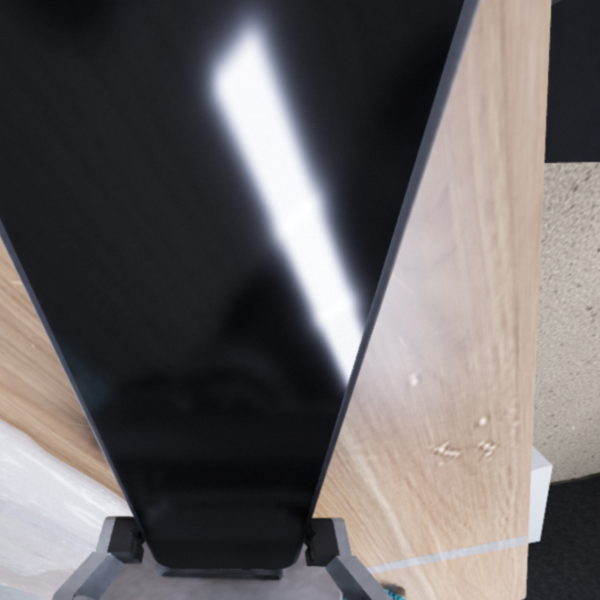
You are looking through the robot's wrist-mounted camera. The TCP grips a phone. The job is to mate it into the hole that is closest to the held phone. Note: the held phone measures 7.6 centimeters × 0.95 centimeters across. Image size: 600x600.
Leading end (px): [225, 563]
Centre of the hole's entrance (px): [217, 569]
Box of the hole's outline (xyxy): [153, 560, 282, 580]
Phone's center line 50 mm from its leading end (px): [221, 510]
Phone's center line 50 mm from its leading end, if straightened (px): [219, 510]
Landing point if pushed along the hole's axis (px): [227, 573]
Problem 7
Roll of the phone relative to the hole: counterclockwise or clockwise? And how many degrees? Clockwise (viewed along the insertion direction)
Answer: Counterclockwise, 1.5°
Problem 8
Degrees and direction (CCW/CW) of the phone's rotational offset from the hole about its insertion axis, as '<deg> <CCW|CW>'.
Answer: 1.5 CCW
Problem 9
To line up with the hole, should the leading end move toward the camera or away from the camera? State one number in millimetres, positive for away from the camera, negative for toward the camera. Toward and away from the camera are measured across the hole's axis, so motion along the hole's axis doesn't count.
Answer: 2.8
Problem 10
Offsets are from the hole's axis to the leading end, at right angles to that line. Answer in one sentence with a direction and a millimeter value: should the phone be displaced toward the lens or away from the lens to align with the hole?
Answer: It should be displaced 2.8 mm away from the lens.
